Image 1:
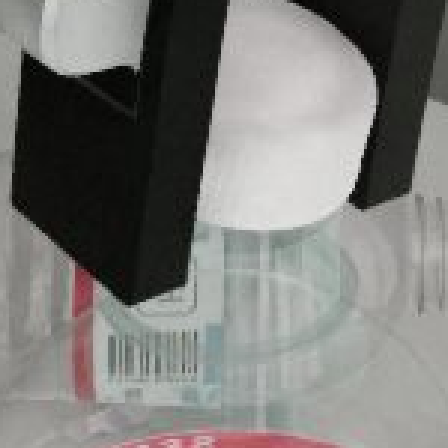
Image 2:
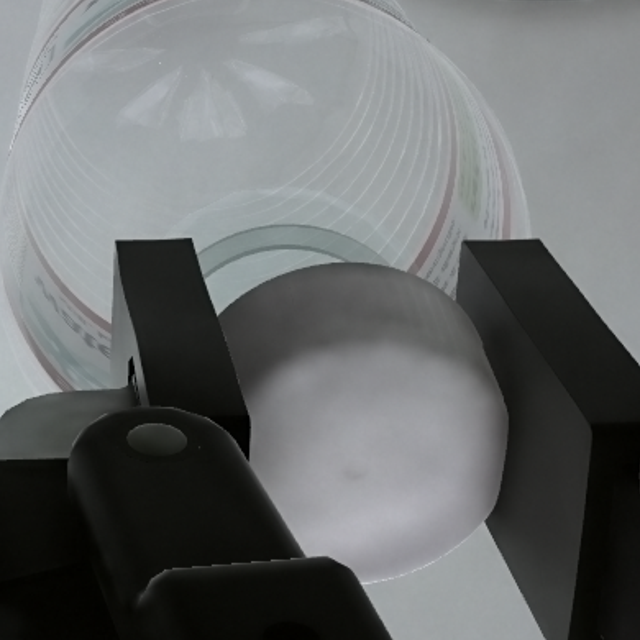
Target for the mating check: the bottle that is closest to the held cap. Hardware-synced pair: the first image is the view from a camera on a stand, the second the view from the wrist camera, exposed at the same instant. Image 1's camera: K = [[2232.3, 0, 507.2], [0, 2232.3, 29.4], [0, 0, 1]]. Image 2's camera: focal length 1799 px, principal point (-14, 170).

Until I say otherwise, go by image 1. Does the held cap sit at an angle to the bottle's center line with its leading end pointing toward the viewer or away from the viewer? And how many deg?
8° away

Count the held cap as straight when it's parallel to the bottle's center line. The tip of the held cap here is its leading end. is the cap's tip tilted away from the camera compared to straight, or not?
yes
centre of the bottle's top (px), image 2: (285, 365)
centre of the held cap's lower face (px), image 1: (232, 143)
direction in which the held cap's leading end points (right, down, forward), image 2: [-0.01, -0.47, 0.88]
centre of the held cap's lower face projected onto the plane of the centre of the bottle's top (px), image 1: (230, 257)
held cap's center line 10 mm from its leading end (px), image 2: (354, 461)
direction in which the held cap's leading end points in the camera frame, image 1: [-0.28, 0.79, 0.54]
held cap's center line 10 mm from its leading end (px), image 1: (253, 70)
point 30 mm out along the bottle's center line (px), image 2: (321, 498)

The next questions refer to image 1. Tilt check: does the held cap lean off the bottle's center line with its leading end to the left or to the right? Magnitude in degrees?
11° left

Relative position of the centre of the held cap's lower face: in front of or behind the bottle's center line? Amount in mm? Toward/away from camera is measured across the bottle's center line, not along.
4 mm behind

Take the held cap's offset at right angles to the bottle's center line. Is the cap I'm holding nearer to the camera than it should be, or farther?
It's farther than it should be.
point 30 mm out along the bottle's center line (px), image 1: (234, 34)
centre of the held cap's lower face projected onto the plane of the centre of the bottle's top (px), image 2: (315, 336)
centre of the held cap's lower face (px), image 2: (333, 393)
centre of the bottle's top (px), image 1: (228, 278)
